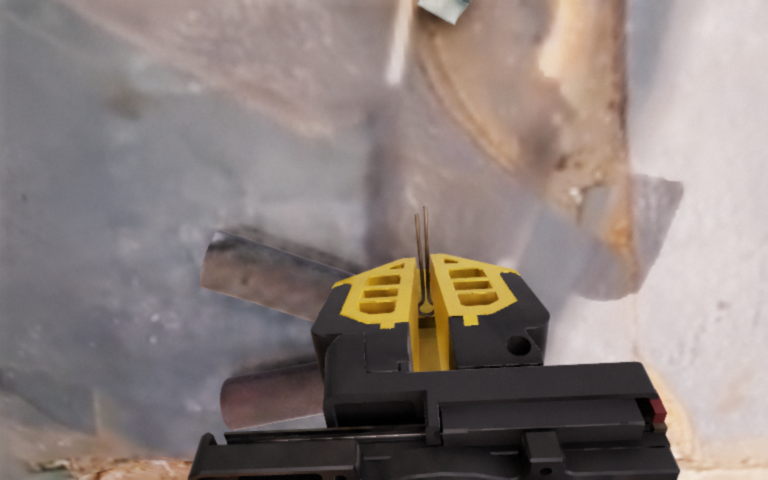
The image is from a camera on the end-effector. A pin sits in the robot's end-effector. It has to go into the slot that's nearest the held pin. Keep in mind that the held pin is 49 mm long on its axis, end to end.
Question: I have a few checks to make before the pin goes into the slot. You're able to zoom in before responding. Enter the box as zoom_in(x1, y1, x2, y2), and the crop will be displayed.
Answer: zoom_in(370, 270, 480, 380)
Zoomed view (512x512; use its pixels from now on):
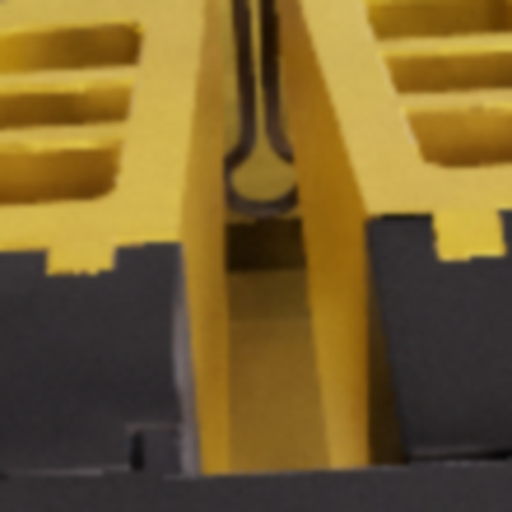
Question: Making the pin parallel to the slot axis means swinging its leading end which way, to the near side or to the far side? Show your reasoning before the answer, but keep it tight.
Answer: If it were straight, the pin would be seen about 41° from end-on
It's seen about 49° from end-on
Its rear end leans 49 - 41 = 8° to the far side, so its leading end points to the near side
Final answer: far side
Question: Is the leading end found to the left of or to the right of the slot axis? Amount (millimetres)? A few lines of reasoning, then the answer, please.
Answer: Leading end at (266, 216), slot at (288, 242)
Gap along the axis ≈ 3.0 mm
Pushed straight in, it lands at (267, 239)
Its miss has a component of 20.8 px left
Scale that way ≈ 11.91 px/mm
Offset = 20.8 / 11.91 = 1.7 mm
Final answer: left, 1.7 mm
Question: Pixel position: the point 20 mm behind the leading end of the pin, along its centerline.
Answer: (254, 23)
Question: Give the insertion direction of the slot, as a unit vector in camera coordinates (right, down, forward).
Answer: [0.09, 0.75, 0.66]
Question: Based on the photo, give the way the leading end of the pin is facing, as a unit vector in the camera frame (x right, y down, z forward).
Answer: [0.09, 0.84, 0.54]
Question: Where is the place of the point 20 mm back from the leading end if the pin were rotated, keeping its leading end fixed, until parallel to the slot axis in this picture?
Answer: (256, 49)
